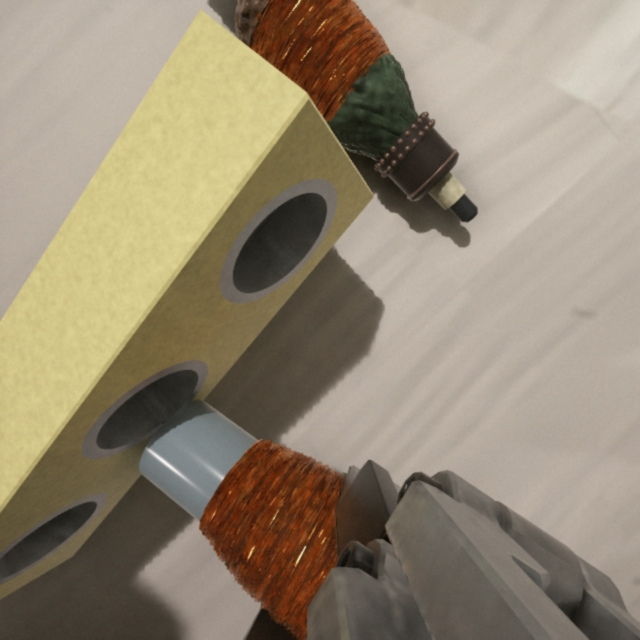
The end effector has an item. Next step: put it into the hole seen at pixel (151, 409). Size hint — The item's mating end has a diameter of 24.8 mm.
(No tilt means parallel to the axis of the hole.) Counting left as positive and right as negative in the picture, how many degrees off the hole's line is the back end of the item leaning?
-11°

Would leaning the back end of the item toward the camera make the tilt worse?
Yes

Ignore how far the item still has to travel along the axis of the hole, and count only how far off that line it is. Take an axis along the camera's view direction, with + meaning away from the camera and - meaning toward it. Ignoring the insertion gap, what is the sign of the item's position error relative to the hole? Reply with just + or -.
+

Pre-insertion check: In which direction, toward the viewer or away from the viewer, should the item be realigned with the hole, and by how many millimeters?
Toward the viewer, 19.1 mm

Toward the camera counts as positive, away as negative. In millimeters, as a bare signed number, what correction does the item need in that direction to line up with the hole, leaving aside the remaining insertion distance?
19.1
